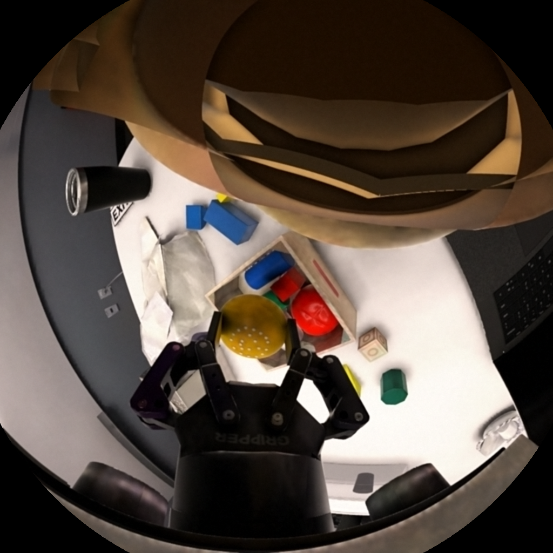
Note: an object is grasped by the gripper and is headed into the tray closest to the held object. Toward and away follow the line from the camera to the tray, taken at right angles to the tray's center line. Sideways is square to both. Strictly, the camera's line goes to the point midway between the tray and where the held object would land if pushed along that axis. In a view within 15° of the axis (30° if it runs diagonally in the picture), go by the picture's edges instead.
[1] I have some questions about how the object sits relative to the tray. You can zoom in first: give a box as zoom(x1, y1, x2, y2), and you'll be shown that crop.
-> zoom(160, 170, 410, 420)
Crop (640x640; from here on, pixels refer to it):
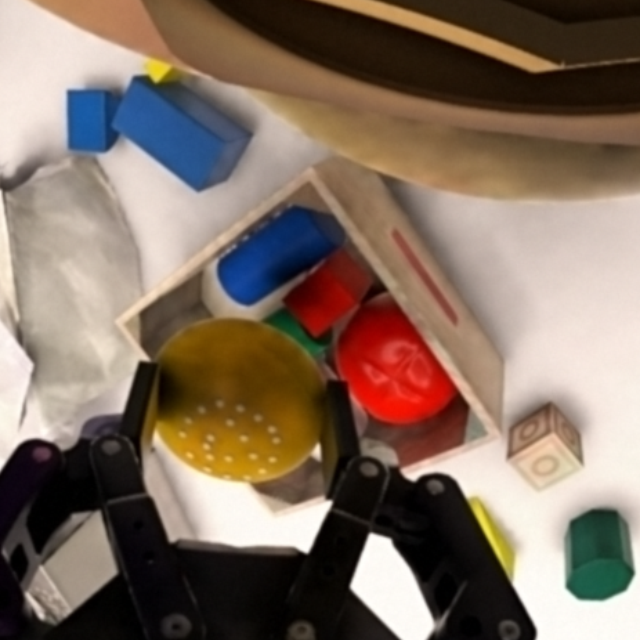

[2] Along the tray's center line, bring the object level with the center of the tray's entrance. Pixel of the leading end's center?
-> [276, 351]

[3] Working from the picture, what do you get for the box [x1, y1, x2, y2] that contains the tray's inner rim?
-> [123, 177, 488, 513]

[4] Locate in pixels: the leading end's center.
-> [238, 396]

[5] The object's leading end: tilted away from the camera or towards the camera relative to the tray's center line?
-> away

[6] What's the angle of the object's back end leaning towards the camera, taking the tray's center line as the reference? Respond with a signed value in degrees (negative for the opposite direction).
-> 9

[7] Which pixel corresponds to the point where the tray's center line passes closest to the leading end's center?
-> [254, 424]

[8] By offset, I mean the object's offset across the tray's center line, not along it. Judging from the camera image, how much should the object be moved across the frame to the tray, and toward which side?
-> 11 mm toward the right

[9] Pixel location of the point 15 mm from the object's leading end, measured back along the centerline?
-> [230, 419]

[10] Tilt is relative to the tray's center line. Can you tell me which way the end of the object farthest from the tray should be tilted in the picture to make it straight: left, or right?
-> Left

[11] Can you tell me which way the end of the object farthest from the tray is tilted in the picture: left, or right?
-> Right

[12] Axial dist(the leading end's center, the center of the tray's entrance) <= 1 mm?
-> no

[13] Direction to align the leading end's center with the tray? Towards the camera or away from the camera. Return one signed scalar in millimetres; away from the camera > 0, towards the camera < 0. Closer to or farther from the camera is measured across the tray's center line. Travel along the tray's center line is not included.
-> 7

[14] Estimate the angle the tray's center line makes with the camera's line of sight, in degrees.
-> 38

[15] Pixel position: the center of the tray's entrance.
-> [289, 378]

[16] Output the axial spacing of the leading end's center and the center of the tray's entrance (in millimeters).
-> 36
